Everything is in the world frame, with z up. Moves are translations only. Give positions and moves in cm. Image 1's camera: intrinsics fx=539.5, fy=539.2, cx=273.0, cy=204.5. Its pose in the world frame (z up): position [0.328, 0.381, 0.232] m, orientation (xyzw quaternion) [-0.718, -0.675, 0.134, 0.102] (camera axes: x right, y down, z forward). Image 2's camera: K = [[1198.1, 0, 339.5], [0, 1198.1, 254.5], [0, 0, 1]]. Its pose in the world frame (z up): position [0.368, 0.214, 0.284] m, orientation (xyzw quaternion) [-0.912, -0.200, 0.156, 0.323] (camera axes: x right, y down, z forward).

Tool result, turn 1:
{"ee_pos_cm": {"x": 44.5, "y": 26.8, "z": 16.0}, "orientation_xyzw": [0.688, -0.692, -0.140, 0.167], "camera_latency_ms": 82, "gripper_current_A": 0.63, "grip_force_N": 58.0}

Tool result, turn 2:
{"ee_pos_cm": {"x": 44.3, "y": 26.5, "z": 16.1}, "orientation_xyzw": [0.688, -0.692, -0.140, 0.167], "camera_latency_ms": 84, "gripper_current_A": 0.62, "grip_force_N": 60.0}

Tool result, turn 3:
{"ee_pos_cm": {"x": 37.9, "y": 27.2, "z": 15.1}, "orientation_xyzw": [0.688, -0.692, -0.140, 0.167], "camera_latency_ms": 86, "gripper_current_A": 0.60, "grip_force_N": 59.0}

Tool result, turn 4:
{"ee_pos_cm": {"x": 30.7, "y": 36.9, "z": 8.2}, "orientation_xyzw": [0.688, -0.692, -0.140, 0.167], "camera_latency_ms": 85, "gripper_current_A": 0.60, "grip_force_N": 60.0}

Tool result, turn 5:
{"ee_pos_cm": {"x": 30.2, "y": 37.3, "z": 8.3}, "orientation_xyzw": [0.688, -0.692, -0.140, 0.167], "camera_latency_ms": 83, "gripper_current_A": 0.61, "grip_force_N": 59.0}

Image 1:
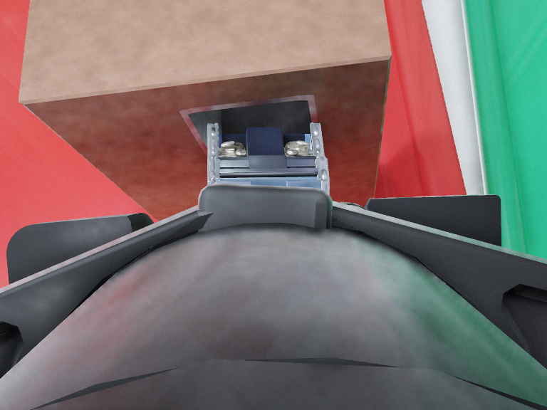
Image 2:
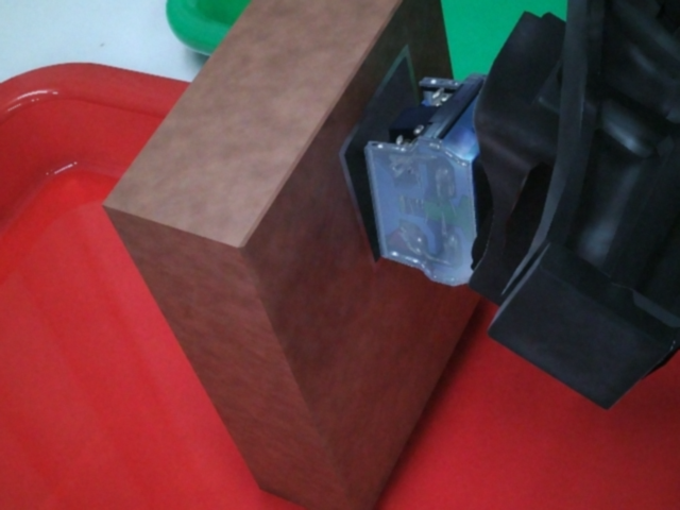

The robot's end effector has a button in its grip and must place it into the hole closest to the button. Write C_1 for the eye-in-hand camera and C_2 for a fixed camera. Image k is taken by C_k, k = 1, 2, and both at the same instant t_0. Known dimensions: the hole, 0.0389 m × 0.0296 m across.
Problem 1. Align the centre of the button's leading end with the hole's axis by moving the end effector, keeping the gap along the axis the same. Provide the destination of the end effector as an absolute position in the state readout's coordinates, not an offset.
{"x": 30.2, "y": 37.3, "z": 8.4}
